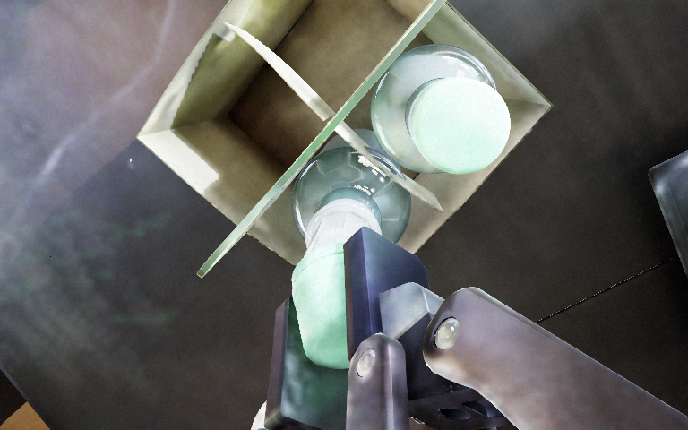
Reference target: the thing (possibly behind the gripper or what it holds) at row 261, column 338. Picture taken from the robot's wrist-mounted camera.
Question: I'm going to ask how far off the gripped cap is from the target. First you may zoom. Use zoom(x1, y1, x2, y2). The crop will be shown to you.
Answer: zoom(260, 190, 430, 360)
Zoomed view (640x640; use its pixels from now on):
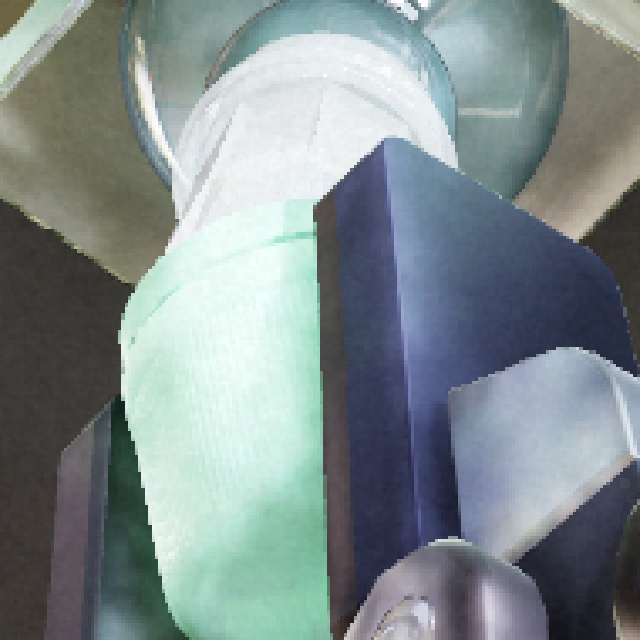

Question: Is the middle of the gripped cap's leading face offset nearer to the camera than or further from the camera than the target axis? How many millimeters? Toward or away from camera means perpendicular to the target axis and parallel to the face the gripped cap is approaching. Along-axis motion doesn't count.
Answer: further, 0.3 mm

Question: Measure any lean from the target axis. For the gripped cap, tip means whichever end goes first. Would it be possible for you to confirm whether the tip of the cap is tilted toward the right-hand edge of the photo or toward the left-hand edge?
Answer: It is tilted toward the left-hand edge.

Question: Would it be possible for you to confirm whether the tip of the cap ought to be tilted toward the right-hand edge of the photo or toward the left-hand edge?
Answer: It ought to be tilted toward the right-hand edge.

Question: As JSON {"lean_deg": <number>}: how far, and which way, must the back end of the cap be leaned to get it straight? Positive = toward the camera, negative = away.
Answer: {"lean_deg": 25}

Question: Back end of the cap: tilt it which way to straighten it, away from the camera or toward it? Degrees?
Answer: Toward the camera, 25°
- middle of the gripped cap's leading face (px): [287, 313]
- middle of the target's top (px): [296, 269]
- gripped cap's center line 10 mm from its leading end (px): [316, 422]
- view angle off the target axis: 21°
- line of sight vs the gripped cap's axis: 51°
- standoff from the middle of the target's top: 8.3 mm
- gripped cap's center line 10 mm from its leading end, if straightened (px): [275, 368]
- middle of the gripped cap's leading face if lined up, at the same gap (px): [288, 309]
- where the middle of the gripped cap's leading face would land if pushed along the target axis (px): [296, 274]
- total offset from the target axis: 0.3 mm
